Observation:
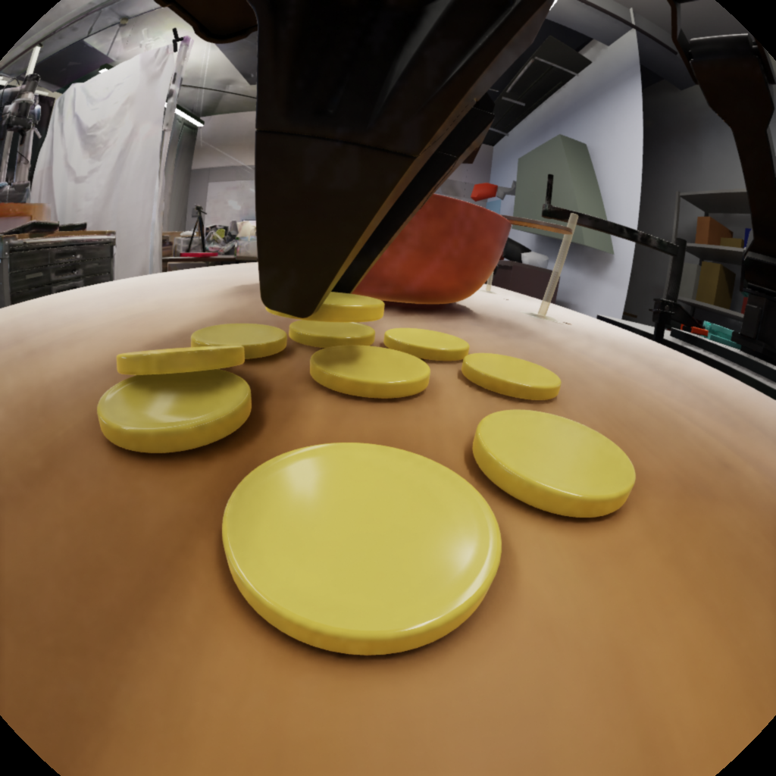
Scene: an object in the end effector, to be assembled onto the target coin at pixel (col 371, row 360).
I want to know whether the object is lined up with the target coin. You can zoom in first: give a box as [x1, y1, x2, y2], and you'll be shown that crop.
[160, 120, 540, 500]
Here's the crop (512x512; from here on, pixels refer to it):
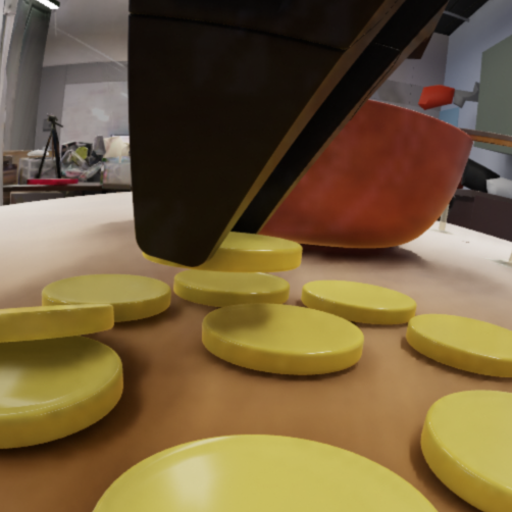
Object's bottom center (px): (221, 258)
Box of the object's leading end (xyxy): [142, 247, 299, 273]
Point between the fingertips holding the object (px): (206, 250)
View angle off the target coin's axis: 73°
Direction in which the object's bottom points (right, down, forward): [-0.12, 0.93, 0.34]
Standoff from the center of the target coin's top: 9.7 mm
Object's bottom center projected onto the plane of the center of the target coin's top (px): (217, 310)

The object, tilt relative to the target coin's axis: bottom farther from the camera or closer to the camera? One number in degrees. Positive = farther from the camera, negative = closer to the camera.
-1

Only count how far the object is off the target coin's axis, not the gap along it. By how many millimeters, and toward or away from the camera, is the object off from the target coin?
5.1 mm away from the camera.

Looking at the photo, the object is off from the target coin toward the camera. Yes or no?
No
